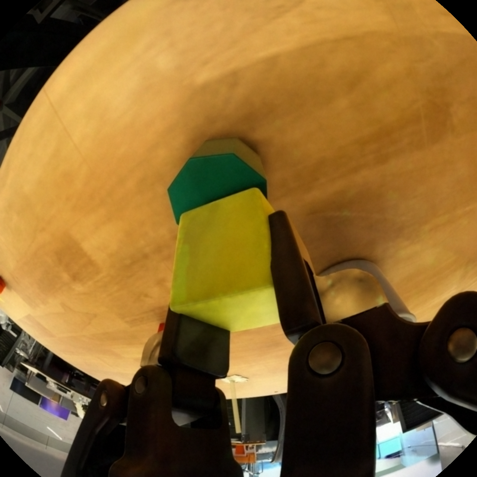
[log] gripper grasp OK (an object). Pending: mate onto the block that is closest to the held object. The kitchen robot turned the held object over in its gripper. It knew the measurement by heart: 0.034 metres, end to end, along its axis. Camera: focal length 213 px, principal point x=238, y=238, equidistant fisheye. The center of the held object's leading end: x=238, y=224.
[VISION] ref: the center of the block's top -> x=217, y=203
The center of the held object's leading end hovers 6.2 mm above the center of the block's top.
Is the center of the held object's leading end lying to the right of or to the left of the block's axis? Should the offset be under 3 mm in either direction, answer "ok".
right

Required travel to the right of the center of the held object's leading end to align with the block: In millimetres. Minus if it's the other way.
-8.5

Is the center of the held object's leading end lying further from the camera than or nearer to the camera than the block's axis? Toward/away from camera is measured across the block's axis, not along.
further

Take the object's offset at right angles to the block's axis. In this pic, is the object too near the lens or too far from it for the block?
Too far

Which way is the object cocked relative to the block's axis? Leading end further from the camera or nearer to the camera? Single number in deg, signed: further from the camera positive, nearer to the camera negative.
-13

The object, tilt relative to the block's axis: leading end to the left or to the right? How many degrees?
left, 7 deg

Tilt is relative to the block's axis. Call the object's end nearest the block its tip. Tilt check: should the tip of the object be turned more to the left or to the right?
right

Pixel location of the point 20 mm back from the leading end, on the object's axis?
x=243, y=271

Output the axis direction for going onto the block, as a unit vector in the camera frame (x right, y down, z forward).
[0.01, -0.59, 0.81]

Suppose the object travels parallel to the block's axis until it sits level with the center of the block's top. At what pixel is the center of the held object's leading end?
x=238, y=215

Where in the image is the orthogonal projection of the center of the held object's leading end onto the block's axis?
x=216, y=211

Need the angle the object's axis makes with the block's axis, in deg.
15 deg
